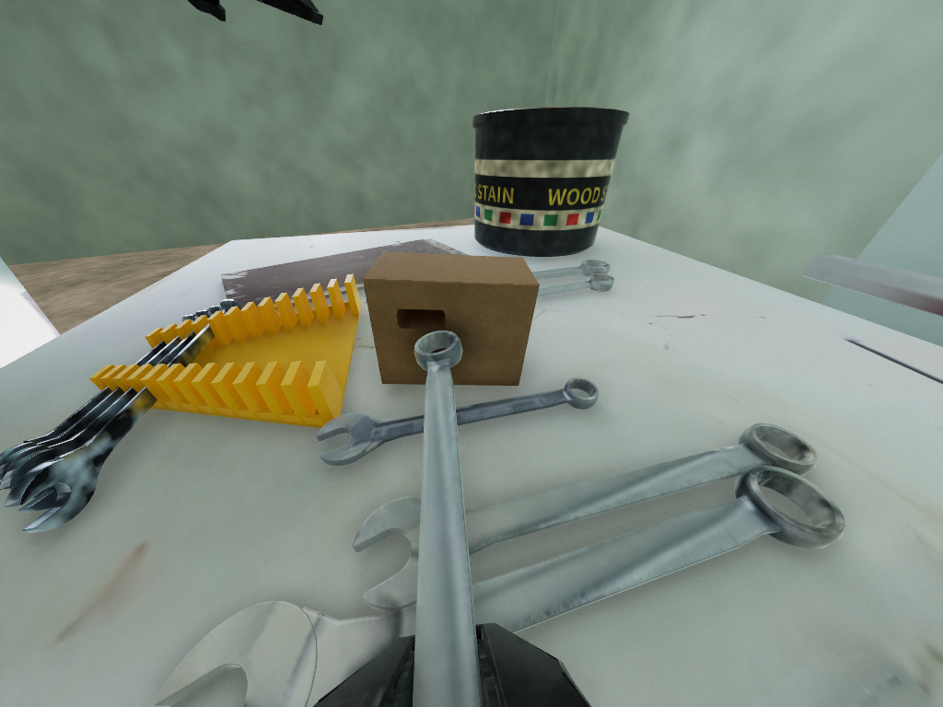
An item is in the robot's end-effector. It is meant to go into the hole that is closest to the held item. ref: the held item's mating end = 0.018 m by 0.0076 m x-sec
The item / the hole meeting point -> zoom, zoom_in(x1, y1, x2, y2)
zoom_in(330, 270, 520, 460)
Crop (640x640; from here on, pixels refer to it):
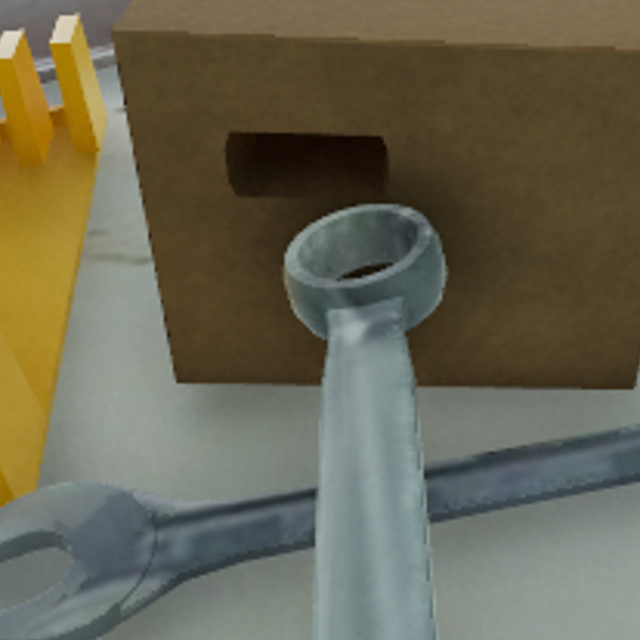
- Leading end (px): x=364, y=229
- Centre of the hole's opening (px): x=307, y=166
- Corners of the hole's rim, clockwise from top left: x=222, y=131, x=388, y=136, x=388, y=200, x=230, y=196
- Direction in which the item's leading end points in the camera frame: [-0.11, -0.57, 0.82]
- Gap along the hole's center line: 3 mm
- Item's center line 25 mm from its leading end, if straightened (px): x=349, y=365
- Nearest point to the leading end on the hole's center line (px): x=304, y=179
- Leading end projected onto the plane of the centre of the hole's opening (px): x=366, y=216
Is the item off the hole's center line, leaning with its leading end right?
No
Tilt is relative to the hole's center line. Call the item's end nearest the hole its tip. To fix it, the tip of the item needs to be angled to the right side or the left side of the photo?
It needs to be angled to the right side.
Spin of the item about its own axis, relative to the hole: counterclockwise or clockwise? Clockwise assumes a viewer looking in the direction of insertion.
Counterclockwise
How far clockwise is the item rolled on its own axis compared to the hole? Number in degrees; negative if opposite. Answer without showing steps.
-12
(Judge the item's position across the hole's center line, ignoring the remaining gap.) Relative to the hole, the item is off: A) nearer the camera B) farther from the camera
B
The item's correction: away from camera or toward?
Toward the camera.
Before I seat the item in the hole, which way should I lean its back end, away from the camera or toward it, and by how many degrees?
Away from the camera, by 2 degrees.
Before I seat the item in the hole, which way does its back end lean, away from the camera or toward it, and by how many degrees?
Toward the camera, by 2 degrees.
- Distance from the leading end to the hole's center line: 10 mm
